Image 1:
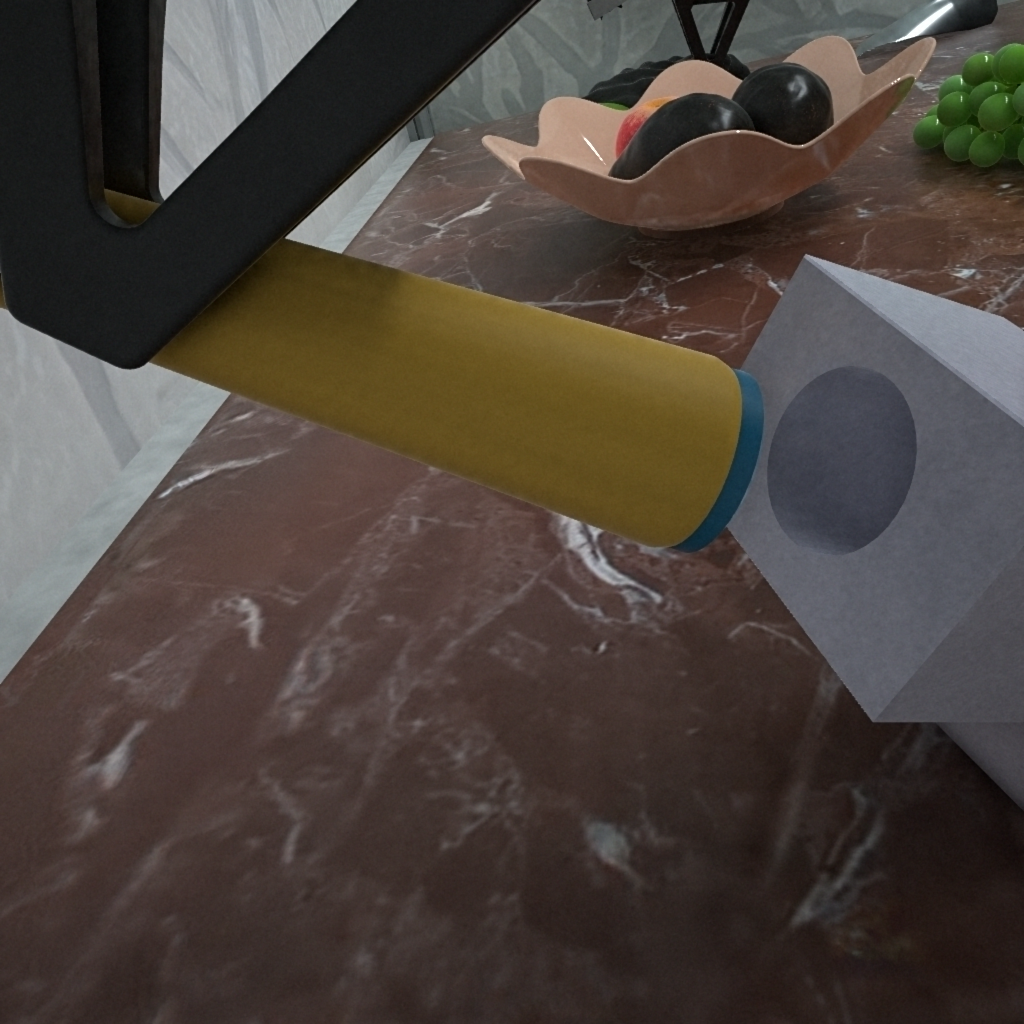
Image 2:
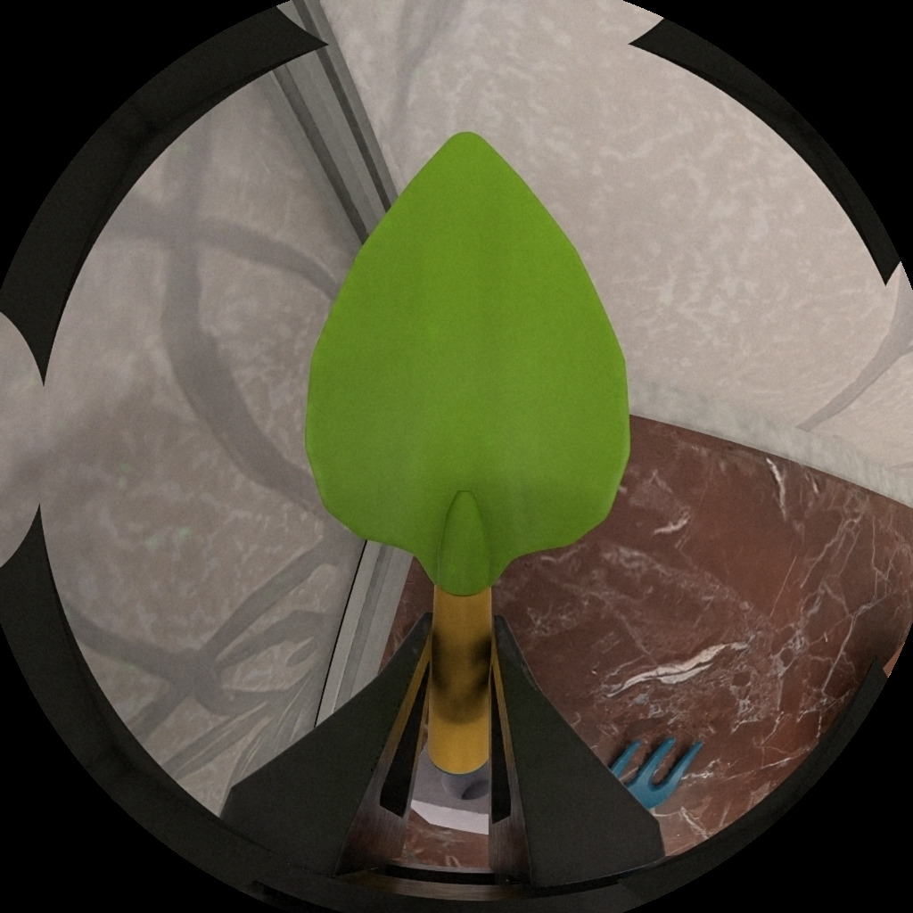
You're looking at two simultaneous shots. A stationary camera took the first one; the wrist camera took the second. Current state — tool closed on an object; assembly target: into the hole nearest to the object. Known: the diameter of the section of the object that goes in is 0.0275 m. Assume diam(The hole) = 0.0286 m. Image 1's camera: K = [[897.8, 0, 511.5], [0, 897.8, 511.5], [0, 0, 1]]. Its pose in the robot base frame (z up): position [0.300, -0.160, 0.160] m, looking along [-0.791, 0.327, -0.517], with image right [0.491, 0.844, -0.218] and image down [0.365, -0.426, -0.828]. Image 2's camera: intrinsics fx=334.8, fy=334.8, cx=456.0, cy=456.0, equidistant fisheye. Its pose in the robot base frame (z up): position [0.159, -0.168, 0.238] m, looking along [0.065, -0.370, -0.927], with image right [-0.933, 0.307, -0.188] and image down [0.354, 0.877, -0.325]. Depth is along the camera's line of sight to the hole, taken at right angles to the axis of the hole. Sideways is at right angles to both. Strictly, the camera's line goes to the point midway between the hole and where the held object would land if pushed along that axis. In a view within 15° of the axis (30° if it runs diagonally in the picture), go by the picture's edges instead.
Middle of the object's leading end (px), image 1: (715, 463)
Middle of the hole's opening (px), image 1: (834, 461)
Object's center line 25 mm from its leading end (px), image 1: (551, 410)
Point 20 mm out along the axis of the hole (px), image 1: (731, 442)
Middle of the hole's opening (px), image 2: (469, 775)
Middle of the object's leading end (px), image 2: (459, 752)
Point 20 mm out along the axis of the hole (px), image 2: (459, 759)
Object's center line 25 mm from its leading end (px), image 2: (459, 729)
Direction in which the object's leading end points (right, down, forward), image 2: [0.00, 0.97, 0.26]
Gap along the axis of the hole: 21 mm
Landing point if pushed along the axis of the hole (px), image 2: (469, 770)
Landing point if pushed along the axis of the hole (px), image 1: (827, 482)
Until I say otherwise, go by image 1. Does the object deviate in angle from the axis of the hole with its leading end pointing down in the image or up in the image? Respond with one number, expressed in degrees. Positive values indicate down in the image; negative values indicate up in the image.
7
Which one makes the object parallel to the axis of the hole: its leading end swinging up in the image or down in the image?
Up
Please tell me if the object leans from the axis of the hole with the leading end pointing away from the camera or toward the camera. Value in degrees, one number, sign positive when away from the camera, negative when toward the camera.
-13
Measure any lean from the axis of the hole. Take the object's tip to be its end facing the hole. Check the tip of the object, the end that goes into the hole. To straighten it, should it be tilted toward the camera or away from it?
Away from it
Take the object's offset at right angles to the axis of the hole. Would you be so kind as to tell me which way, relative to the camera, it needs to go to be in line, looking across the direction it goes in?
Toward the camera
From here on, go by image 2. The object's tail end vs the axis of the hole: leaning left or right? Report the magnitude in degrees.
Right, 11 degrees
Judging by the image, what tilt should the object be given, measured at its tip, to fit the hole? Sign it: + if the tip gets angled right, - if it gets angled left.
11°
